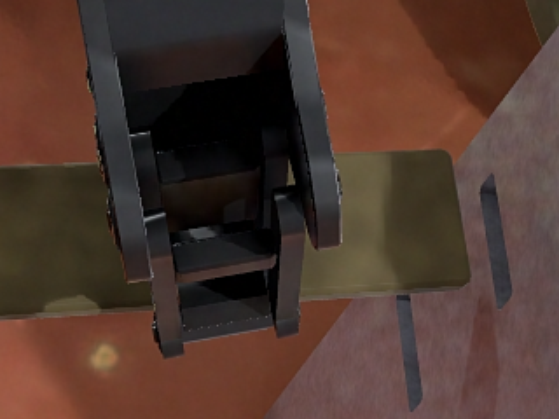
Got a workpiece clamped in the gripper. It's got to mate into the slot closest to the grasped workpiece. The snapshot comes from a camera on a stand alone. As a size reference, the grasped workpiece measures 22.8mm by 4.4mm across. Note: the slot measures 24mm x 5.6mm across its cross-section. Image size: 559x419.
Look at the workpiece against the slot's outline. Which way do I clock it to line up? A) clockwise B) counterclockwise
B
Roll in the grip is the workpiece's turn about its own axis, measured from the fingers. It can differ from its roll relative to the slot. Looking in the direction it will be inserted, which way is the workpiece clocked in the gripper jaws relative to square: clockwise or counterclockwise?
Clockwise
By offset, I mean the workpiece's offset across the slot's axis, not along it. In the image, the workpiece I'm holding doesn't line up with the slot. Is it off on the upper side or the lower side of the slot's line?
upper
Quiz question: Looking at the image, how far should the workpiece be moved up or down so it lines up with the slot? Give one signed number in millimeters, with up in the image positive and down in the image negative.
-3 mm
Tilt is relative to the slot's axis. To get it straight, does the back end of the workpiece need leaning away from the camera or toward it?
Toward the camera
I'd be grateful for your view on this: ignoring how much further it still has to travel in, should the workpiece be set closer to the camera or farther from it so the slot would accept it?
farther
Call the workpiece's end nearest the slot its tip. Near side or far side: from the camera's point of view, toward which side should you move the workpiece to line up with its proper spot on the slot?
Far side
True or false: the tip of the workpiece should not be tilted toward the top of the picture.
True
